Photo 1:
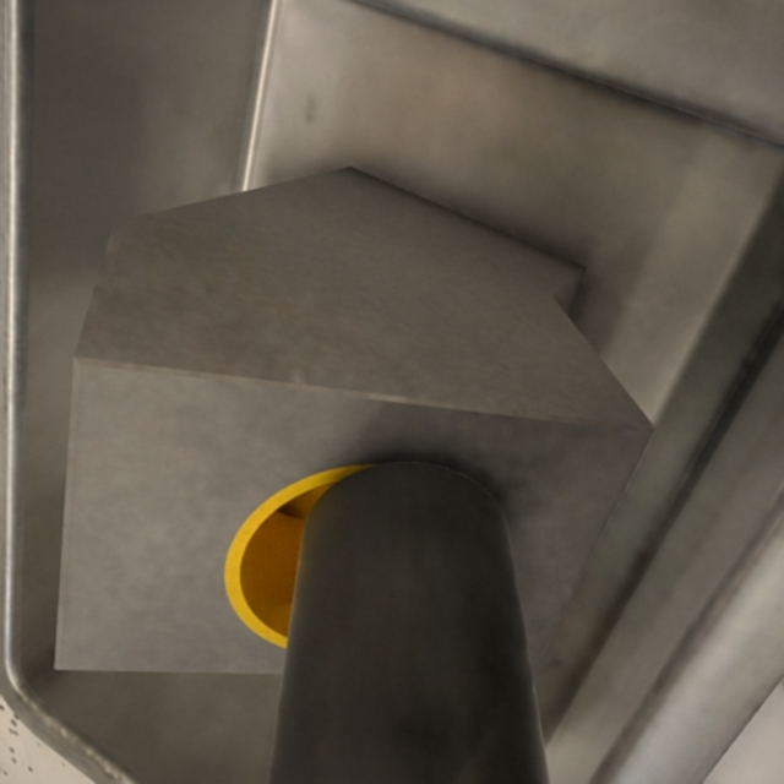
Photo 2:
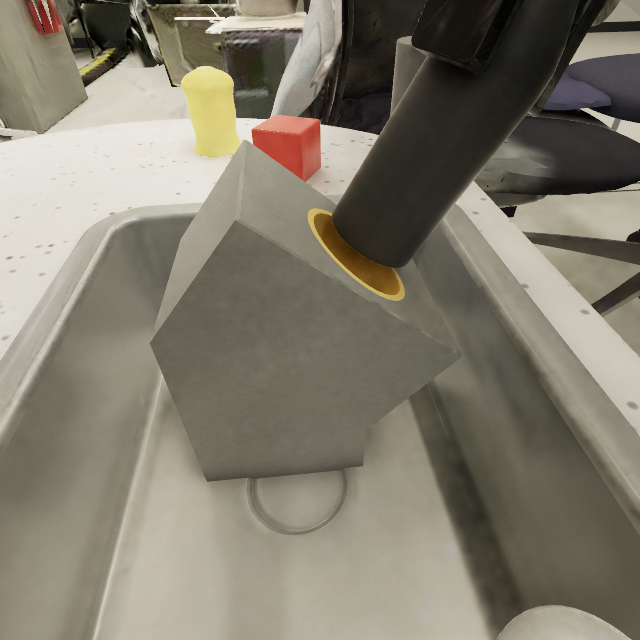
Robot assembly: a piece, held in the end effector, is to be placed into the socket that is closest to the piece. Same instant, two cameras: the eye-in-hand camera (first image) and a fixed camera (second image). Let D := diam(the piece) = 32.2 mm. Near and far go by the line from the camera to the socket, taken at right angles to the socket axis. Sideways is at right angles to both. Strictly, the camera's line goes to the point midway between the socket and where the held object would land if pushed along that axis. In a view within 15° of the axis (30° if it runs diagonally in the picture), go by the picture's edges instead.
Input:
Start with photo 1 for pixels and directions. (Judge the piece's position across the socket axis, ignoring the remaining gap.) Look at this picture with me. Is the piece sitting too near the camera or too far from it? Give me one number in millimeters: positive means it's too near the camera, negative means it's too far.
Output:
+7 mm
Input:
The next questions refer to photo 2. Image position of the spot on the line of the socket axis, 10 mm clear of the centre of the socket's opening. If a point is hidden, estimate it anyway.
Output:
(378, 231)
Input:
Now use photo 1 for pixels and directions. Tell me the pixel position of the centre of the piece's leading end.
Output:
(405, 538)
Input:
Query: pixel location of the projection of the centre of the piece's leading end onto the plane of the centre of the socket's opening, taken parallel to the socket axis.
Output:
(401, 525)
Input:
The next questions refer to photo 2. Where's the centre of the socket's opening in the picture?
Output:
(358, 252)
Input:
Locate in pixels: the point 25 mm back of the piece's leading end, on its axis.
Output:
(411, 178)
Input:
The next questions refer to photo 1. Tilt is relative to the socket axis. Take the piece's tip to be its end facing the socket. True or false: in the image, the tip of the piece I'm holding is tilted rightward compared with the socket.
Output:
True
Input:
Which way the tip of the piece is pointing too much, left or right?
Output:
It points too much to the right.
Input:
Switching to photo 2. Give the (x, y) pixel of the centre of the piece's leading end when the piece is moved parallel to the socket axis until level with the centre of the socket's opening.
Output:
(363, 245)
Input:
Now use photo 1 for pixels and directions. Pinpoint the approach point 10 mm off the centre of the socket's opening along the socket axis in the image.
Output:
(367, 615)
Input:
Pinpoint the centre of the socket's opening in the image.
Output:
(357, 568)
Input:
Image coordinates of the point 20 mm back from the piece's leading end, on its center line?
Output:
(406, 642)
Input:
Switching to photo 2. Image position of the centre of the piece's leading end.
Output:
(369, 239)
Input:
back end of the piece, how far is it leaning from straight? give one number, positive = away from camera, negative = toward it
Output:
-8°
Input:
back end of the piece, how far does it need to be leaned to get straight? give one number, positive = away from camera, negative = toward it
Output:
+8°
